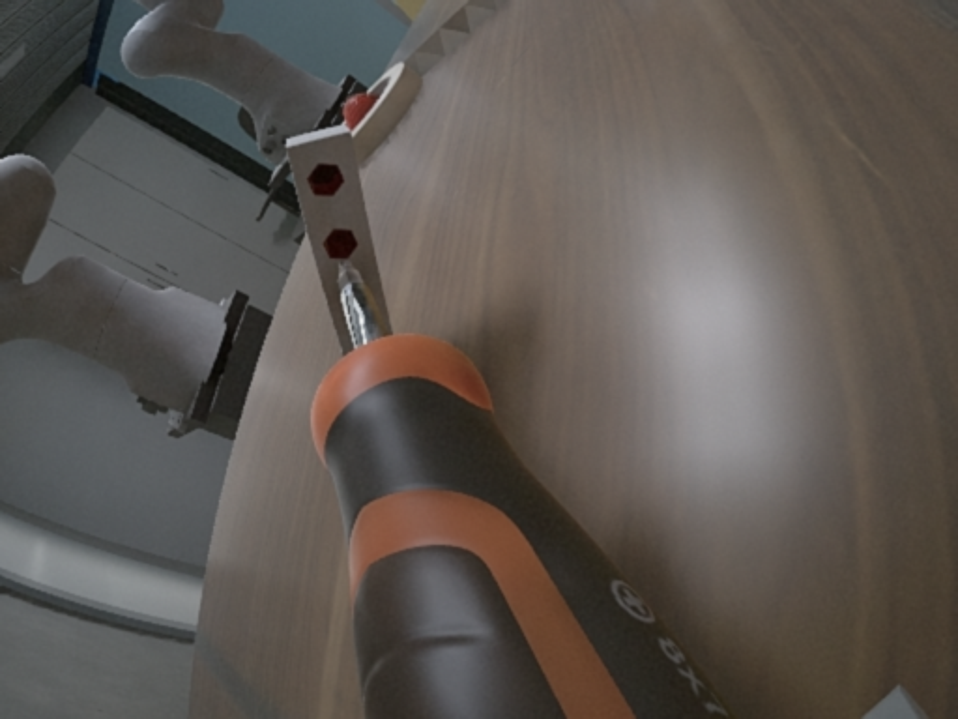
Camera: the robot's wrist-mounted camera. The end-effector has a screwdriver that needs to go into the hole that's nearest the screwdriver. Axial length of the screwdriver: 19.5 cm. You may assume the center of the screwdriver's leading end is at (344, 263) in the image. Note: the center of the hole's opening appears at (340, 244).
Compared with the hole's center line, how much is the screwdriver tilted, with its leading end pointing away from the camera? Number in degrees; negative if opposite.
+1
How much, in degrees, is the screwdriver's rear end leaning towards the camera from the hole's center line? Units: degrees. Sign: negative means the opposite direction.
+1
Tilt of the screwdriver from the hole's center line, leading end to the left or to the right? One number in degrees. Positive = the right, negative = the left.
-1
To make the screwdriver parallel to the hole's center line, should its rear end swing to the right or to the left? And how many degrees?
Left, 1°
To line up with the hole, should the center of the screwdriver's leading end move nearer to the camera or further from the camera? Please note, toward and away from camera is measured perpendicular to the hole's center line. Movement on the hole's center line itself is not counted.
Nearer
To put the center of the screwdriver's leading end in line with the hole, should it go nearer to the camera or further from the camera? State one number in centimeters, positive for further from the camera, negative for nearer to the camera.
-0.54
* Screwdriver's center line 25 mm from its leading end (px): (356, 296)
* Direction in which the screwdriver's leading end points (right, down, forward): [-0.37, -0.53, 0.76]
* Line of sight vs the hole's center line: 21°
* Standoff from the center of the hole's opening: 0.37 cm
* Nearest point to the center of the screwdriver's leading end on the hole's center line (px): (341, 248)
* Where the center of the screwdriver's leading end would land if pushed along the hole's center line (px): (343, 259)
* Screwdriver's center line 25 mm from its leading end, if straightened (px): (355, 298)
